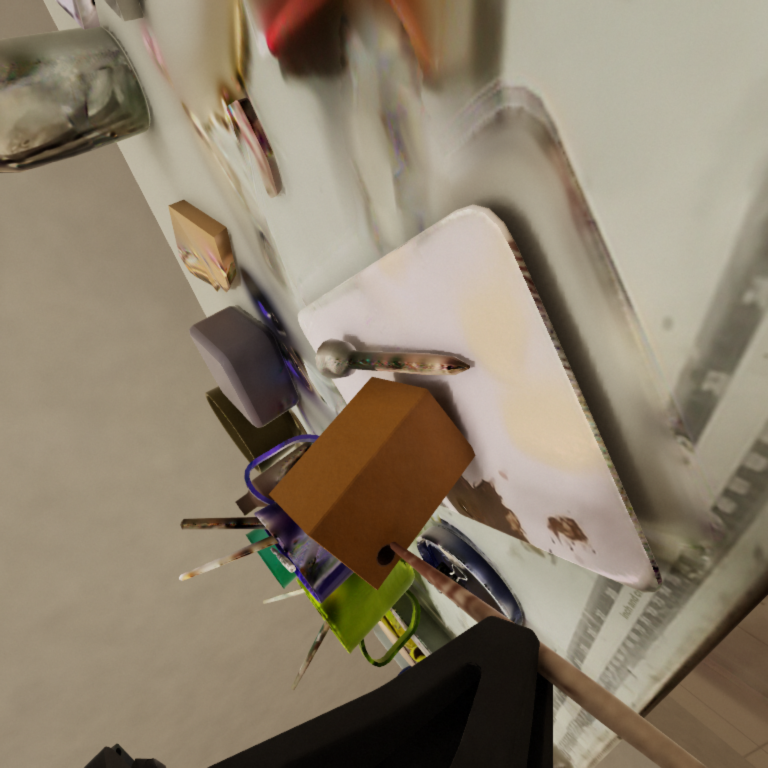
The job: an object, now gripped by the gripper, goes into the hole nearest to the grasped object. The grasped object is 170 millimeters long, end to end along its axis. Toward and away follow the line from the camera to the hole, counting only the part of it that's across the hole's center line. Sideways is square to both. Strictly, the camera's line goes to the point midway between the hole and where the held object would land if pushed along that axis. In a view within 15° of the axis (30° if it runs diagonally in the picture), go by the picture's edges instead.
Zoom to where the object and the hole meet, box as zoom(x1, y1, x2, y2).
zoom(370, 490, 470, 590)
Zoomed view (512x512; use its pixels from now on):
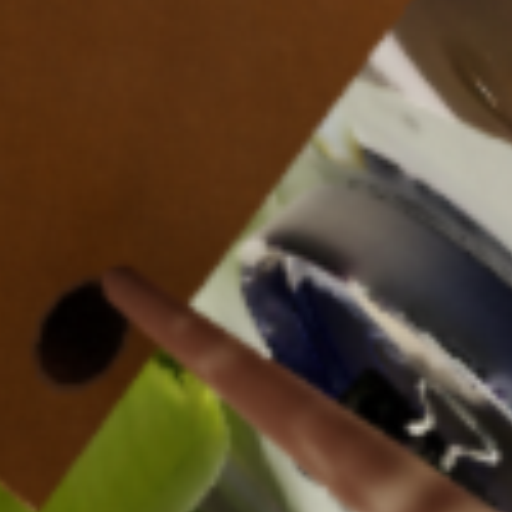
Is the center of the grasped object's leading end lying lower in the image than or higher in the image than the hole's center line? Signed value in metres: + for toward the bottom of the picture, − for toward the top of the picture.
-0.0048
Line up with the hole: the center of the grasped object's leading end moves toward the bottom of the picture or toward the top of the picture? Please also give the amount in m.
down, 0.0048 m
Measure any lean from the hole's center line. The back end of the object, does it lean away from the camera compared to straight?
No
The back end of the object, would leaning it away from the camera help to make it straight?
Yes
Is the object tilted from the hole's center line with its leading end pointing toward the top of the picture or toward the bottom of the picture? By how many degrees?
0°
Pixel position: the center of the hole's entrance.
(83, 334)
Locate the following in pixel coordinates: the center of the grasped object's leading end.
(111, 276)
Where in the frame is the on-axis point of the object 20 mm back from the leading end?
(231, 368)
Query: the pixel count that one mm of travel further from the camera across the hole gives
9.4
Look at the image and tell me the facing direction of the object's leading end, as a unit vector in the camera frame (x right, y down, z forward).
[-0.41, 0.00, 0.91]
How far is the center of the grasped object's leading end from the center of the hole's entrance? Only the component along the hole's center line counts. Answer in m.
0.0015 m
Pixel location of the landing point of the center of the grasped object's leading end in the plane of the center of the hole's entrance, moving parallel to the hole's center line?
(100, 268)
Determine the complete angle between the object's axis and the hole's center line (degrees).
12°
